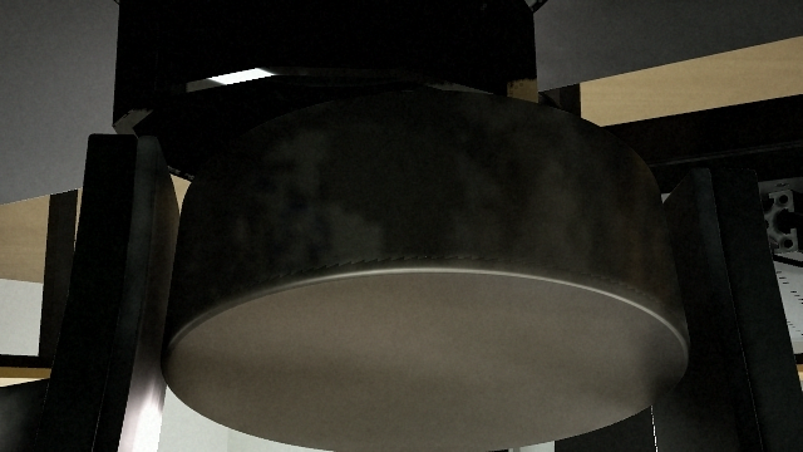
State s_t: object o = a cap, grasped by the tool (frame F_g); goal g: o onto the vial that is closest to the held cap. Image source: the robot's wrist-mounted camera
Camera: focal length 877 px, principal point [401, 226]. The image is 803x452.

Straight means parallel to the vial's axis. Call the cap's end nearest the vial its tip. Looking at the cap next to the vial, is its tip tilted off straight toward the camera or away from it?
Its tip is tilted off away from the camera.
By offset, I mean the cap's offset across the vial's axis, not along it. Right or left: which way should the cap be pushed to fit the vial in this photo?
It should be pushed to the left.
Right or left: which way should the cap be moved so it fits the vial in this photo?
left
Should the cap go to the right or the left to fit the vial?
It should go to the left.
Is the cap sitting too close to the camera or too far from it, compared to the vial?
Too far
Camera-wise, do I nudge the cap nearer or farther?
nearer
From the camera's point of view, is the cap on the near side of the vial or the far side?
The far side.
